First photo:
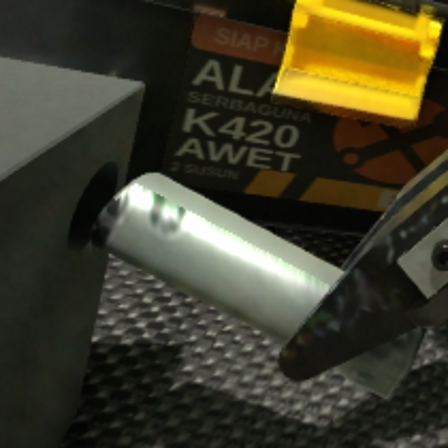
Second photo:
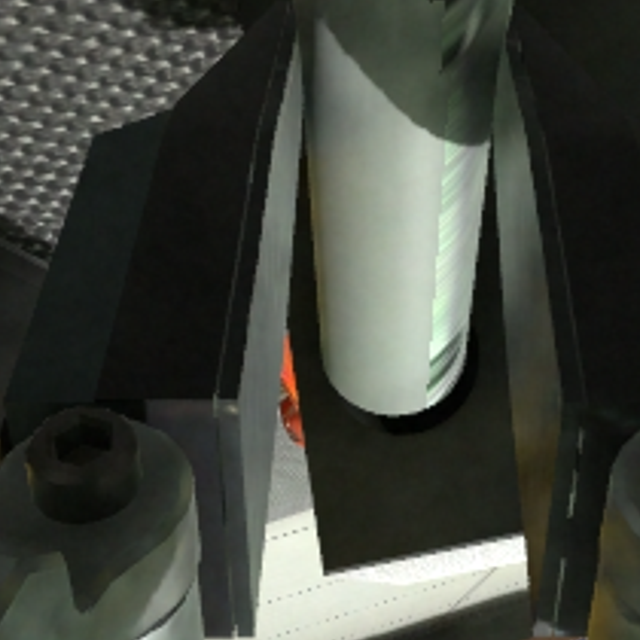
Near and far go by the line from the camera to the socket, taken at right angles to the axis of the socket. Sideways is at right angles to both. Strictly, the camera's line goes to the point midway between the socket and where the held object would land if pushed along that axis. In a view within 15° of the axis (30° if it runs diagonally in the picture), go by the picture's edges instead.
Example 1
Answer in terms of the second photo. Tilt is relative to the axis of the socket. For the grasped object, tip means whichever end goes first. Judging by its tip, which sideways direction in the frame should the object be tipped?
Right
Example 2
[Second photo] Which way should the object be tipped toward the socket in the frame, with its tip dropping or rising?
rising
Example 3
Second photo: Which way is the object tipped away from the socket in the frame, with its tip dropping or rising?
dropping
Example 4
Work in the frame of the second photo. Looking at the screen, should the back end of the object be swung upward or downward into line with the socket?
downward
